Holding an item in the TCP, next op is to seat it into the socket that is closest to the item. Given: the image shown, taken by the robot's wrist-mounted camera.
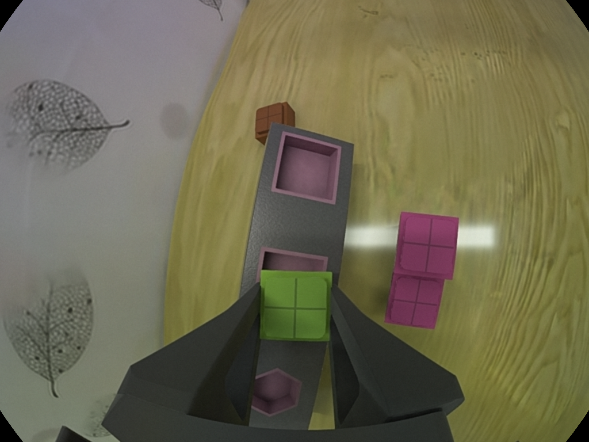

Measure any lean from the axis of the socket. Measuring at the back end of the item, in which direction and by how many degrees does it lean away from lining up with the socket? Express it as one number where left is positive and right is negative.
+14°
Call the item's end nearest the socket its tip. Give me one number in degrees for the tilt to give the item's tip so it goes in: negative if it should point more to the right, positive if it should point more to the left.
+14°
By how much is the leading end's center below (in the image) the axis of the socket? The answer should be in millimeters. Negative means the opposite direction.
6
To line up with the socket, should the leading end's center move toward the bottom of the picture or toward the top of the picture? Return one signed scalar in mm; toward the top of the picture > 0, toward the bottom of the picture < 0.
6
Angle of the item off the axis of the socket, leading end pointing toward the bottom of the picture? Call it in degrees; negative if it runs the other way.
5
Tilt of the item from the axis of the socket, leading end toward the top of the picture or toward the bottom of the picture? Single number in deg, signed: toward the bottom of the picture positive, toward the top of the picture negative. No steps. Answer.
5
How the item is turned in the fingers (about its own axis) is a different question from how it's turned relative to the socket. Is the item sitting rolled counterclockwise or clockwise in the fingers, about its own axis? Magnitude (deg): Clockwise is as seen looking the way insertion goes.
0 deg
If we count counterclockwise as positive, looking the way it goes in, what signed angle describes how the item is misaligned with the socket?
7°
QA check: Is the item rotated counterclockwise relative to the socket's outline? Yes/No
Yes
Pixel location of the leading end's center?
[295, 301]
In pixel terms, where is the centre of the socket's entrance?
[290, 286]
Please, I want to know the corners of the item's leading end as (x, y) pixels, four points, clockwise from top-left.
[266, 270], [327, 271], [325, 331], [264, 329]
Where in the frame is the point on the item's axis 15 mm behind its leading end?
[295, 305]
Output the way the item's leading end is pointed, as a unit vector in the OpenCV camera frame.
[0.02, 0.20, 0.98]
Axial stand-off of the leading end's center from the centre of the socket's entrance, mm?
Unclear from nearly end-on: about 5 to 20 mm. A look from the side would settle it.
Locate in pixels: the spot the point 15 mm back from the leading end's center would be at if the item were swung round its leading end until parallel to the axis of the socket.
[303, 308]
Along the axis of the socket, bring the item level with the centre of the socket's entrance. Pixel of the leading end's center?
[291, 297]
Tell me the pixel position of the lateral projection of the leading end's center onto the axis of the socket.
[295, 289]
